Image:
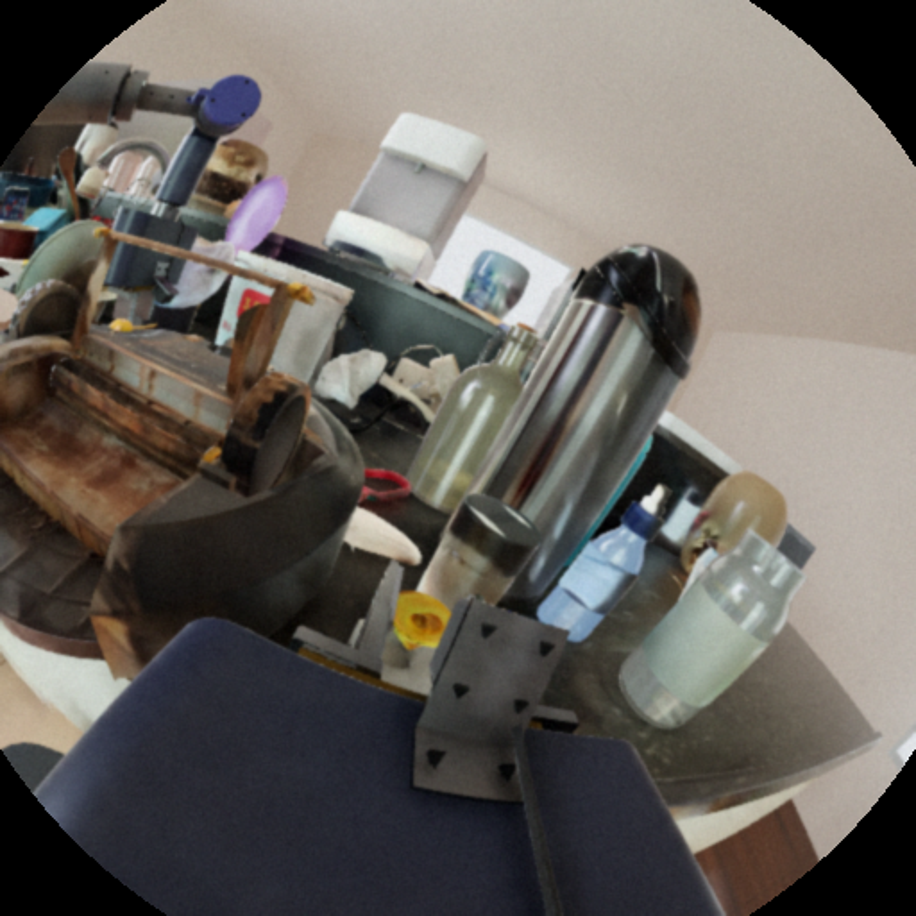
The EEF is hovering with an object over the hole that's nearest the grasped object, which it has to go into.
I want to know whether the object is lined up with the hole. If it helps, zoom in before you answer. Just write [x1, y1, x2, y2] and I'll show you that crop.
[310, 540, 490, 720]
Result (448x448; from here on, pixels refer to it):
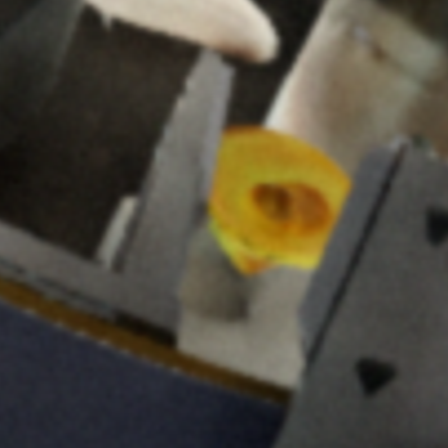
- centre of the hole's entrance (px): (212, 274)
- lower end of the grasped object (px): (250, 242)
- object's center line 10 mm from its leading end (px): (269, 213)
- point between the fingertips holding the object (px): (300, 133)
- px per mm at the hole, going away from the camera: 3.2
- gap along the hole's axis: 19 mm
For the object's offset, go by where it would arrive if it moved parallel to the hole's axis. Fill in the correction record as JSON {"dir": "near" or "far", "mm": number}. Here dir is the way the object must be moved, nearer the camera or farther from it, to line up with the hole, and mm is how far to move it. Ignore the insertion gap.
{"dir": "far", "mm": 4}
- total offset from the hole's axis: 5 mm
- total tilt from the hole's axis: 1 degree
